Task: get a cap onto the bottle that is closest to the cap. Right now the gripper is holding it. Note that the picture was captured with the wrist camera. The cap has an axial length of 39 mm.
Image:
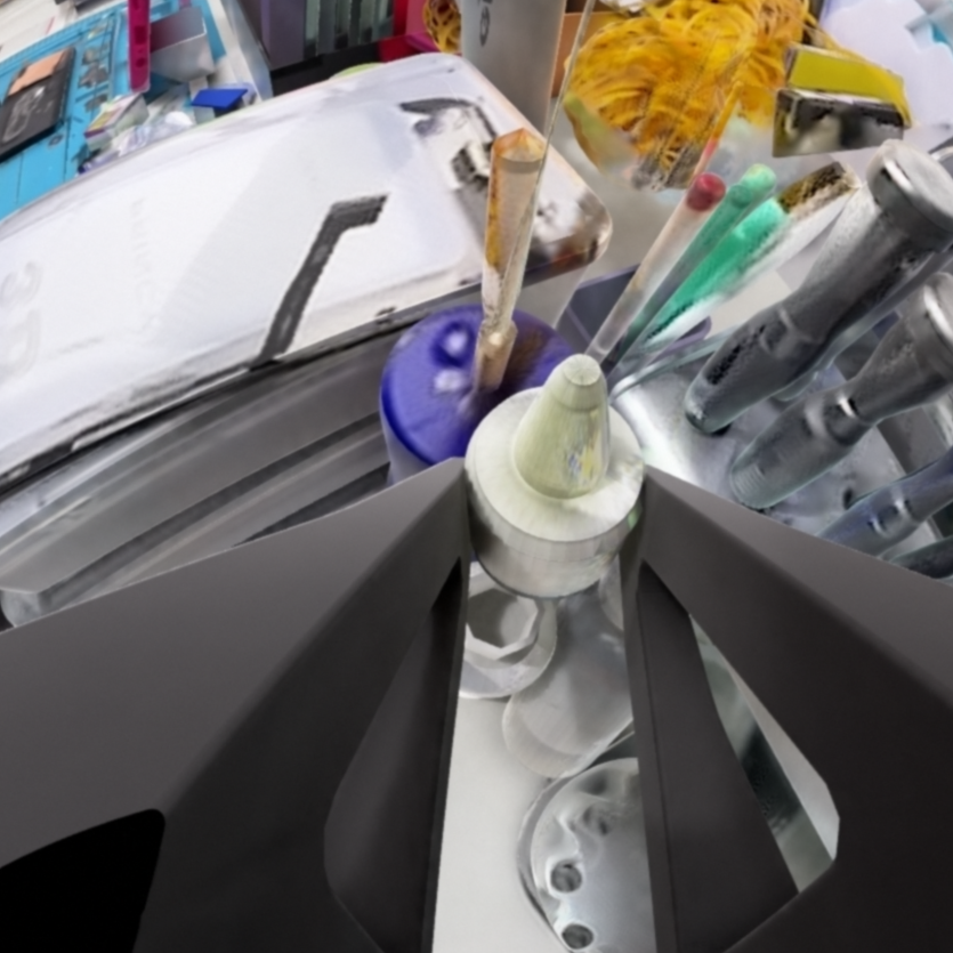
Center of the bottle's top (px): (499, 610)
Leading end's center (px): (542, 528)
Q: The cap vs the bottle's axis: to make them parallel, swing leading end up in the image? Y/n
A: Yes
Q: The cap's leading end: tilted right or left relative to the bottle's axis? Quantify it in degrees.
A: Right, 5°
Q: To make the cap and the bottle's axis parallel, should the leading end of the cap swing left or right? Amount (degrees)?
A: Left, 5°
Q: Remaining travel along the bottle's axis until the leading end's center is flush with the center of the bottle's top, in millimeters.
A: Can't tell exactly when looking along the axis: probably 30 to 43 mm. A side view would help.
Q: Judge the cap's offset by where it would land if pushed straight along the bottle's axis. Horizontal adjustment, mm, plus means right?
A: -3.4 mm
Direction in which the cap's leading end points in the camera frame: [-0.09, 0.44, 0.89]
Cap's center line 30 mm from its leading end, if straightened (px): (588, 450)
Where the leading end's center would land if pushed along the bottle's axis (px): (517, 571)
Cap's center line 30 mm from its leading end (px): (563, 418)
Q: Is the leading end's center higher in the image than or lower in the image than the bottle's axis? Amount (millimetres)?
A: Higher, 8.2 mm
